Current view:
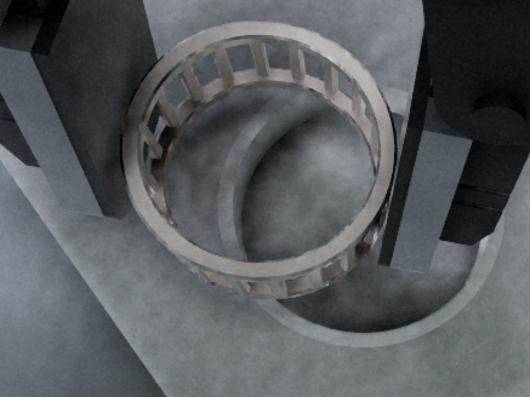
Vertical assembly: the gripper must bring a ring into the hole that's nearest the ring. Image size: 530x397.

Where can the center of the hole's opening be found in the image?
(364, 205)
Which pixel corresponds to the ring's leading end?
(273, 183)
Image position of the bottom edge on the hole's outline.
(361, 332)
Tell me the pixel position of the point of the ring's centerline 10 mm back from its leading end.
(267, 164)
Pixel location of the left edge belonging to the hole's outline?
(232, 200)
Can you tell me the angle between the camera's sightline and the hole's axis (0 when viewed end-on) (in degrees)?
14
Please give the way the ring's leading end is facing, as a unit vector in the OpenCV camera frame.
[-0.16, 0.16, 0.97]
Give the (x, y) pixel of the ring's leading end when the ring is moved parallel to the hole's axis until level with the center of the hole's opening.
(275, 190)
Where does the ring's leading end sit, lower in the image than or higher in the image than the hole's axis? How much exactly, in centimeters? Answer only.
0.2 cm higher
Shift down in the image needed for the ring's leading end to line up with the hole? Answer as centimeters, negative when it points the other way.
0.2
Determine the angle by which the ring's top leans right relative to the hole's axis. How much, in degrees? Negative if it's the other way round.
0
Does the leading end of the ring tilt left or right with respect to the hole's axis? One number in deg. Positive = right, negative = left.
0
